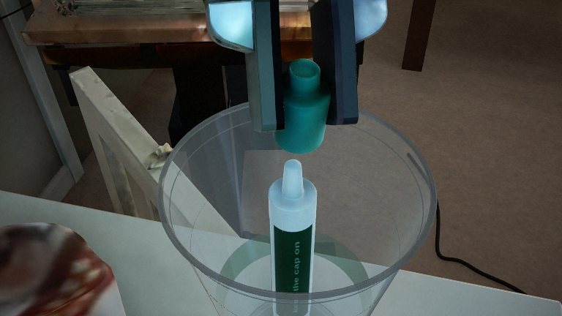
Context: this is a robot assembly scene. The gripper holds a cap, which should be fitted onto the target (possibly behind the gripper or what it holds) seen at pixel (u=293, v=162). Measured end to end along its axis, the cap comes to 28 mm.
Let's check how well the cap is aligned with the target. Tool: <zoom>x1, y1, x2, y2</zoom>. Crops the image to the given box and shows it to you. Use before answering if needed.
<zoom>230, 30, 370, 170</zoom>
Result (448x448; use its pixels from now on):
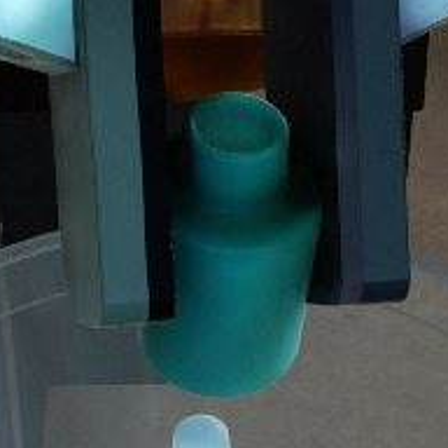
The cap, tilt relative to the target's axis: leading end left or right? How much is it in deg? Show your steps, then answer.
Leading end at x=217, y=337
20 mm back along its center line: x=230, y=188
If it were straight, that would be at x=221, y=179
The difference has a component of 9.6 px right
At about 10.37 px/mm, that's 9.6 / 10.37 = 0.9 mm
Its back end leans asin(0.9 / 20) = 3° that way, so its leading end points left
Answer: left, 3°
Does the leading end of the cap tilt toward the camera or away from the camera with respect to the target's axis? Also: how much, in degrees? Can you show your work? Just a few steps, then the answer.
If it were straight, the cap would be seen about 50° from end-on
It's seen about 46° from end-on
Its back end leans 50 - 46 = 4° toward the camera, so its leading end points away from the camera
Answer: away, 4°
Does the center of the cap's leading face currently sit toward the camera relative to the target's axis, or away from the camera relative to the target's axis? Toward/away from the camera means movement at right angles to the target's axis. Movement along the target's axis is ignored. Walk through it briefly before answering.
Leading end at x=217, y=337, target at x=201, y=423
Gap along the axis ≈ 11.7 mm
Pushed straight on, it lands at x=215, y=419
Its miss has a component of 4.3 px away from the camera
Scale that way ≈ 6.3 px/mm
Offset = 4.3 / 6.3 = 0.7 mm
Answer: away
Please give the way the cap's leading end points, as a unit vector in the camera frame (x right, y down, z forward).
[-0.04, 0.69, 0.73]
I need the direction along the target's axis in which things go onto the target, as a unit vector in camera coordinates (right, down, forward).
[0.00, 0.73, 0.68]
